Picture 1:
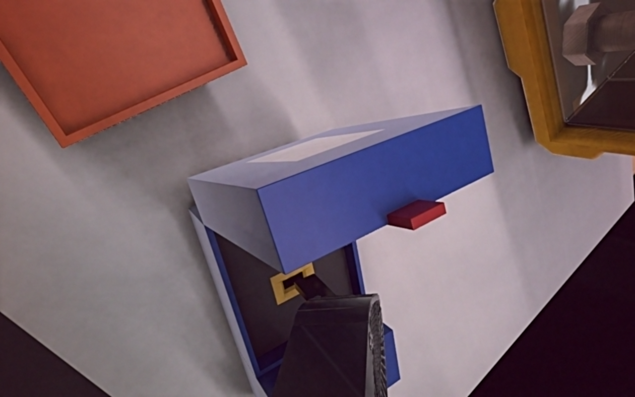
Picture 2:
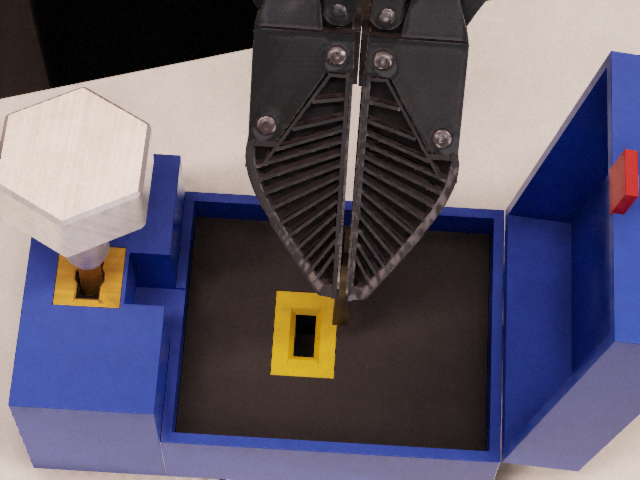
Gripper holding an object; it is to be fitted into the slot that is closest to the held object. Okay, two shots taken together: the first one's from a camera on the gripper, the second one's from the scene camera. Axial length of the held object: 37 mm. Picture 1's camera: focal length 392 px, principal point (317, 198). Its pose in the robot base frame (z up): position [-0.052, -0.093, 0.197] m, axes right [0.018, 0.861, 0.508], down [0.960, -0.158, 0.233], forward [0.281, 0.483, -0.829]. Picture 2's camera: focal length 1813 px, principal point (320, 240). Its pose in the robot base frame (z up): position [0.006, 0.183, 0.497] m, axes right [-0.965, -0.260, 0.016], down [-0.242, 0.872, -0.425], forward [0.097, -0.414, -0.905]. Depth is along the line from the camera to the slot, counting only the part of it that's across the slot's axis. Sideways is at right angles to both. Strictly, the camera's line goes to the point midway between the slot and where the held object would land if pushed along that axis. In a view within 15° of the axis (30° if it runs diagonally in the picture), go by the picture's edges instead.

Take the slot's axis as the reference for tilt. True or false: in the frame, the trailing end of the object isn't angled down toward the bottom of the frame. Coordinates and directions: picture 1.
False
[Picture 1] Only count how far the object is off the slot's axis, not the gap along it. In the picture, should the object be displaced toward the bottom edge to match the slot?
Yes
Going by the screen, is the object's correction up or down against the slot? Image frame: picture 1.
The correction is down on the screen.
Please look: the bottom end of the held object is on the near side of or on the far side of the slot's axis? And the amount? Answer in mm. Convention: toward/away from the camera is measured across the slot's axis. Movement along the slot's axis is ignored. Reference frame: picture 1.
Near side, 9.3 mm
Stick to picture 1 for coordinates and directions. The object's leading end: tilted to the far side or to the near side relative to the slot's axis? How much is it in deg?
Far side, 2 deg
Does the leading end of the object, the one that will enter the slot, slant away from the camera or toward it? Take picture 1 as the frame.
away
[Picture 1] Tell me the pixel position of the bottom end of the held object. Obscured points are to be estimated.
(304, 281)
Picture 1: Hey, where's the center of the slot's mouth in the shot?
(294, 281)
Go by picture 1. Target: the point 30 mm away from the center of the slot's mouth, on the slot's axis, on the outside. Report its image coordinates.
(322, 306)
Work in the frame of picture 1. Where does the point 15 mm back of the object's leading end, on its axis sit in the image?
(318, 294)
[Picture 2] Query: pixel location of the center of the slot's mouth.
(304, 333)
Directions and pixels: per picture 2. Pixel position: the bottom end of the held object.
(341, 307)
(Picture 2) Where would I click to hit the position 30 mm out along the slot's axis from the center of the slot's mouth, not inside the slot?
(305, 291)
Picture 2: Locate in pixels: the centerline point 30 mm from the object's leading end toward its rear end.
(346, 254)
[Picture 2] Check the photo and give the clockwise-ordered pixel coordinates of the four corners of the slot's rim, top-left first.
(293, 309), (320, 311), (316, 358), (289, 357)
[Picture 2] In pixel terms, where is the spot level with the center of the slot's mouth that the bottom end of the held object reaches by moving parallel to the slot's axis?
(339, 332)
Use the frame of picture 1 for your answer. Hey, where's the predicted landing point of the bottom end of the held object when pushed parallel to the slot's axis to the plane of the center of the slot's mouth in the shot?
(288, 267)
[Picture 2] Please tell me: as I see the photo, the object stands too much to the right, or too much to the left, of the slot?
Too much to the right
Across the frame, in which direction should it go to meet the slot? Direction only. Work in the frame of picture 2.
left
